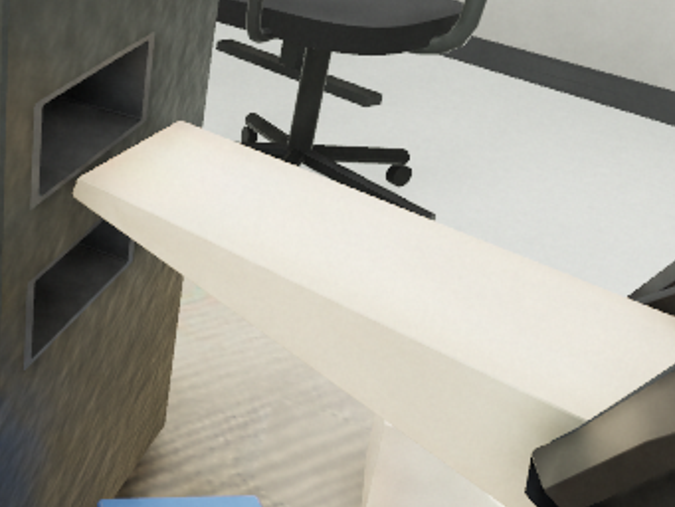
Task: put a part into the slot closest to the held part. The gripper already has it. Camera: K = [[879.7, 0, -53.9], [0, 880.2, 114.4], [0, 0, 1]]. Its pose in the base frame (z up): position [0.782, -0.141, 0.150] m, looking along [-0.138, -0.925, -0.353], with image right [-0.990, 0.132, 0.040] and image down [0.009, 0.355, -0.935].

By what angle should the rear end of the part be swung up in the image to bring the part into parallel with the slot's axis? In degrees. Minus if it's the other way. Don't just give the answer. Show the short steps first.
Leading end at (126, 154)
50 mm back along its center line: (460, 332)
If it were straight, that would be at (491, 260)
The difference has a component of 77.0 px down in the image
At about 8.04 px/mm, that's 77.0 / 8.04 = 9.6 mm
Its rear end leans asin(9.6 / 50) = 11° that way, so its leading end points up in the image
Answer: 11
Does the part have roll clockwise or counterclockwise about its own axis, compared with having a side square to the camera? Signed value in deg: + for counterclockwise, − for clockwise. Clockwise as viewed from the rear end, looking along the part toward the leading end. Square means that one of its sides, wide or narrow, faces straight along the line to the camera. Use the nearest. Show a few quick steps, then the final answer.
Across its leading end, its midline runs from (124, 164) to (129, 143)
Square to the camera, that would run from (120, 165) to (132, 143)
So it's rolled about 32° counterclockwise
Answer: 32
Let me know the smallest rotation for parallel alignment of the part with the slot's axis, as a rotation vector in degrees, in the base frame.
[6, 6, 7]
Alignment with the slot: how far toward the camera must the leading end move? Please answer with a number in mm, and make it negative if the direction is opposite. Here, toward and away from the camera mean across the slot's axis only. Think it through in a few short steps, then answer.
Leading end at (126, 154), slot at (97, 113)
Gap along the axis ≈ 5.1 mm
Pushed straight in, it lands at (97, 145)
Its miss has a component of 8.8 px away from the camera
Scale that way ≈ 2.58 px/mm
Offset = 8.8 / 2.58 = 3.4 mm
Answer: 3.4
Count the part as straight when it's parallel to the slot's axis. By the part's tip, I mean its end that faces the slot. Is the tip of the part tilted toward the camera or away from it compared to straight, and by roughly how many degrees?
Away from the camera, 3°
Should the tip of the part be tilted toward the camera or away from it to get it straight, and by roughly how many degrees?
Toward the camera, 3°
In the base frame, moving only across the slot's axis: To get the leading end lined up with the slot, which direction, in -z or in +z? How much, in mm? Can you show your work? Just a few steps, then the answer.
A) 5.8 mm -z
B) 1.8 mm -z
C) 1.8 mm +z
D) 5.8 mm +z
Move down in the image ≈ -4.9 mm, along [0.27, 0.28, -0.92]
Move away from the camera ≈ -3.4 mm, along [-0.64, -0.66, -0.39]
z: -4.9 × -0.92 + -3.4 × -0.39 = 5.8 mm
Answer: D
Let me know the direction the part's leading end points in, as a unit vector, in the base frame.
[0.62, -0.77, 0.16]
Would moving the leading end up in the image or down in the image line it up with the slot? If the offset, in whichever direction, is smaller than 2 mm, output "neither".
up
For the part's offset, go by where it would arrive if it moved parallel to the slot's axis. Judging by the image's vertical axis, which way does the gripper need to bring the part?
Up
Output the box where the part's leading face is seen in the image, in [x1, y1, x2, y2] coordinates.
[68, 117, 178, 195]
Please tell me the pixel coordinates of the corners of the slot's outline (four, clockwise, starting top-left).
(42, 104), (149, 38), (141, 120), (38, 198)
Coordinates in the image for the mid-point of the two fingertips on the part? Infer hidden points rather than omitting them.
(662, 474)
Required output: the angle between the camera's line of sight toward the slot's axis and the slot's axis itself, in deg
66°
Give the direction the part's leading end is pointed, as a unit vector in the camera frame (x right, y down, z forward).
[-0.71, -0.41, 0.57]
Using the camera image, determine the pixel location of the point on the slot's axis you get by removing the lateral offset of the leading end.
(127, 121)
